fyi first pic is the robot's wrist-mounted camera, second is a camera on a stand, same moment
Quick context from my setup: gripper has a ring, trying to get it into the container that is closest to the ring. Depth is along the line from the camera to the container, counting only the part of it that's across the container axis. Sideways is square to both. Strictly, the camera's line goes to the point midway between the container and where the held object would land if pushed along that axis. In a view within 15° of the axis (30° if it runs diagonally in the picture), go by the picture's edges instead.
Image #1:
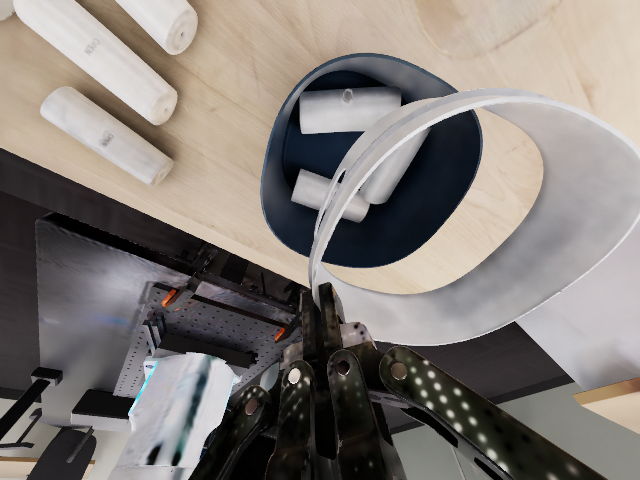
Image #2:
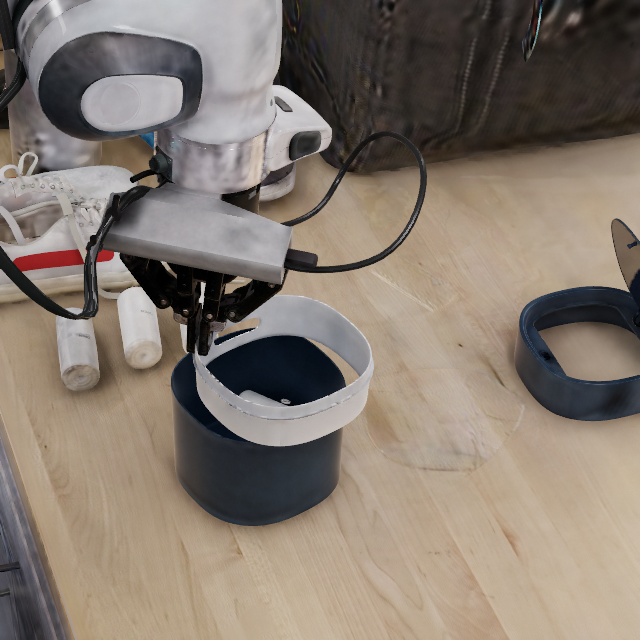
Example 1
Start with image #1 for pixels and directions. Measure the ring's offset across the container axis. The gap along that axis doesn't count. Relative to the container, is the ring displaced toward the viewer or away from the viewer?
Away from the viewer

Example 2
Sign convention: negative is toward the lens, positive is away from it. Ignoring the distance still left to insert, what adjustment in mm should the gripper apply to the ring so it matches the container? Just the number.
-29.5

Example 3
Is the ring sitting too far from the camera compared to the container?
Yes

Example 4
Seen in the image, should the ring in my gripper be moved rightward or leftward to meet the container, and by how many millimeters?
Leftward, 17.7 mm
